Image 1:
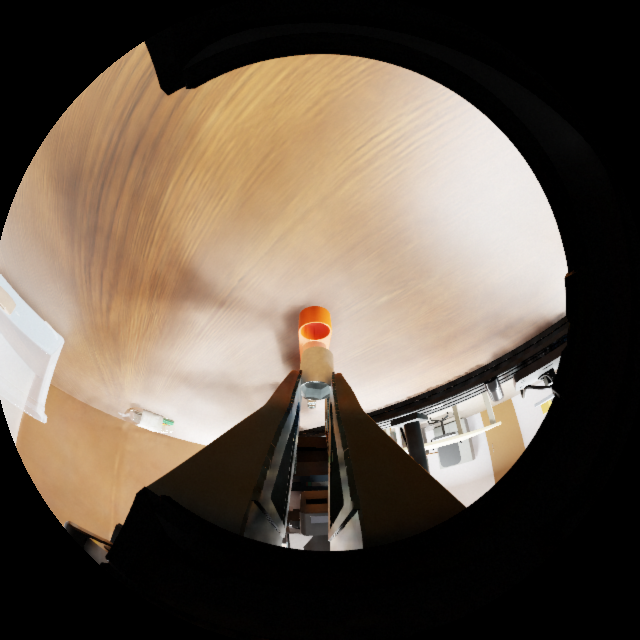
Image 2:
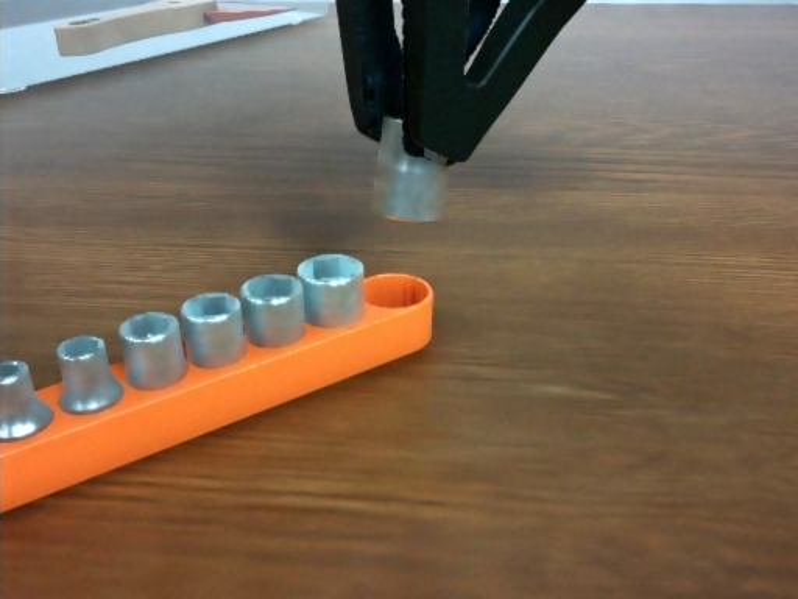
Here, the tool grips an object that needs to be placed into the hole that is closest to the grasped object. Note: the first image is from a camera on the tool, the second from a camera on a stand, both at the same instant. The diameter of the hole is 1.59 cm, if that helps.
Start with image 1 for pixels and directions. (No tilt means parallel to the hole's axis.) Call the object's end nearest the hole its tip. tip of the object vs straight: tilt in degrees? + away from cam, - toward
+13.6°
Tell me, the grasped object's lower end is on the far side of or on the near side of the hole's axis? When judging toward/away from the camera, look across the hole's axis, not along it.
near side
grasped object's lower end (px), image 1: (317, 357)
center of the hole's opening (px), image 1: (315, 331)
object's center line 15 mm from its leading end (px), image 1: (316, 381)
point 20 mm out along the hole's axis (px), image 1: (316, 364)
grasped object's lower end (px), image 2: (406, 215)
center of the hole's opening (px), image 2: (393, 290)
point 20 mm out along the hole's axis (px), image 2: (392, 209)
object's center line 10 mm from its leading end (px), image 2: (412, 169)
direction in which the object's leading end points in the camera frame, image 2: [-0.14, 0.95, 0.29]
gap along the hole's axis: 17.9 mm
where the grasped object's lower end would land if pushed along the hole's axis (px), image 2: (406, 287)
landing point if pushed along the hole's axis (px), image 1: (316, 328)
